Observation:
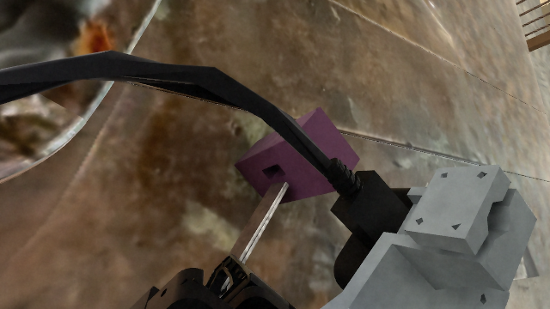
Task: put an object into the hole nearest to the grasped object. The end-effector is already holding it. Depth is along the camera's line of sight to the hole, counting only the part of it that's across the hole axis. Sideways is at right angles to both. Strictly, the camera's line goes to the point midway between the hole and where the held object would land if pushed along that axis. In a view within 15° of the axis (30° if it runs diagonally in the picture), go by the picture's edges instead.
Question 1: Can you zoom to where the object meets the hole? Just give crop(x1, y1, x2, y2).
crop(200, 140, 320, 260)
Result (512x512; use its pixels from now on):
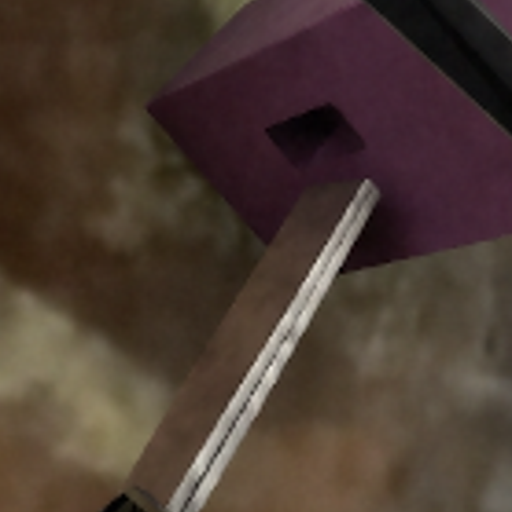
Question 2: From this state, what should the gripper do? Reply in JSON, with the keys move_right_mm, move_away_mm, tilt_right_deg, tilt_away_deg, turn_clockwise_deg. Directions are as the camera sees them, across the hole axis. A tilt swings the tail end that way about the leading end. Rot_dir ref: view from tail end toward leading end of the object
{"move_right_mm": -8.8, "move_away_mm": -2.7, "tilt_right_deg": -7, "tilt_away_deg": -1, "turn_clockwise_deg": -10}
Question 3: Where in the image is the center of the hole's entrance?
(314, 138)
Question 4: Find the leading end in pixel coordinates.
(343, 188)
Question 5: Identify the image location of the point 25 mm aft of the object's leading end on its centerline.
(270, 312)
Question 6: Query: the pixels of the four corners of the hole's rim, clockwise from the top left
(262, 129), (331, 101), (369, 147), (298, 171)
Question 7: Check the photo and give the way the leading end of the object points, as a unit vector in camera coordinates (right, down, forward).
[0.45, -0.69, 0.57]
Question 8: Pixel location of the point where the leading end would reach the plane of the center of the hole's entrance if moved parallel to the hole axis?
(350, 180)
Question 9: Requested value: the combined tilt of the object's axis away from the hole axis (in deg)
7
